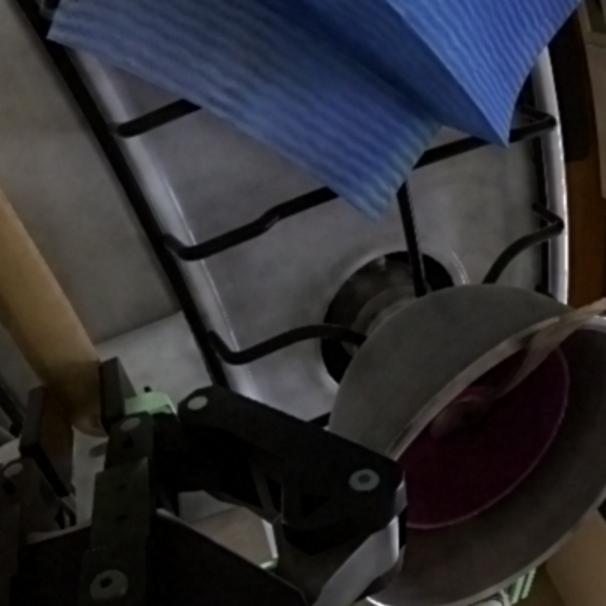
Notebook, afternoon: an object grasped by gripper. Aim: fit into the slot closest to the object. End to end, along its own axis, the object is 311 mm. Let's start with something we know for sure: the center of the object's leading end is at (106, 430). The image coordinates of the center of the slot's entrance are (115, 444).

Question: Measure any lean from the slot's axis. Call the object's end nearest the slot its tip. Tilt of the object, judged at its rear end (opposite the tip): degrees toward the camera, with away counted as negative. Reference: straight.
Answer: 10°
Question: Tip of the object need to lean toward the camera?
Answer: Yes
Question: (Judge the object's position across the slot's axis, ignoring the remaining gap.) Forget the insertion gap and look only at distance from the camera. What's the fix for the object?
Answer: Move it away from the camera.
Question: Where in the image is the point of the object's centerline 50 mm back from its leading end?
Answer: (44, 333)
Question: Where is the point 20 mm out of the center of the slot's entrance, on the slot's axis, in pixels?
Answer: (93, 405)
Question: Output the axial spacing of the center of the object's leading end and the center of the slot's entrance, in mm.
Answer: 8.8 mm
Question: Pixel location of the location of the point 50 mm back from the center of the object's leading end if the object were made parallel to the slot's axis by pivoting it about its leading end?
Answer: (44, 317)
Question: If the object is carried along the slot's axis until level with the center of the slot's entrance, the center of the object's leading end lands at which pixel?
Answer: (115, 447)
